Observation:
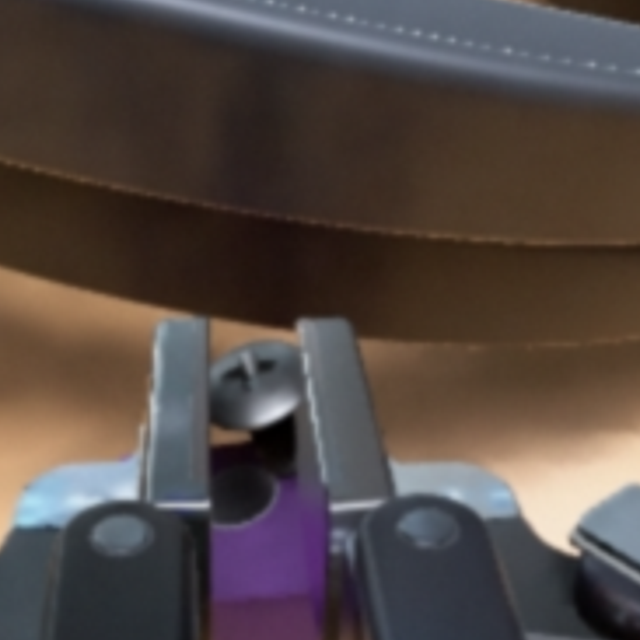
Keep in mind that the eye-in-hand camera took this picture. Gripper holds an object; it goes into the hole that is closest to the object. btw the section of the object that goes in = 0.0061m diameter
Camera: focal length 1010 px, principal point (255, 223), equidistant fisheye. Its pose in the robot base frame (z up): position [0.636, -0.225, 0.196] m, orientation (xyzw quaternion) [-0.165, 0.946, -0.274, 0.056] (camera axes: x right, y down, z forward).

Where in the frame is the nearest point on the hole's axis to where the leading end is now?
(232, 485)

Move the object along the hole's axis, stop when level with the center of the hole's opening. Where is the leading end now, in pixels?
(292, 475)

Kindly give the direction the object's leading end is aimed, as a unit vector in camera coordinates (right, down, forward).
[0.28, 0.78, 0.57]

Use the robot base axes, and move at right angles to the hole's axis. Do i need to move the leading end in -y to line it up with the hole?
No

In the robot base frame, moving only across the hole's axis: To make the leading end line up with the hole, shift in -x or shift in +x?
+x

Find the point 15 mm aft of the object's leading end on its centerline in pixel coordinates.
(257, 389)

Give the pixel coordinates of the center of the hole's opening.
(237, 495)

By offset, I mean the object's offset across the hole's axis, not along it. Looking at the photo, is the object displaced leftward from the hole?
No

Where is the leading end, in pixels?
(288, 464)

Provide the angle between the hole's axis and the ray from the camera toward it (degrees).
47°

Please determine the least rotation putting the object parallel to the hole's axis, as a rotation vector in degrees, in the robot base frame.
[4, 2, -1]

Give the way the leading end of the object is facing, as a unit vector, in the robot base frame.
[-0.37, 0.24, -0.90]
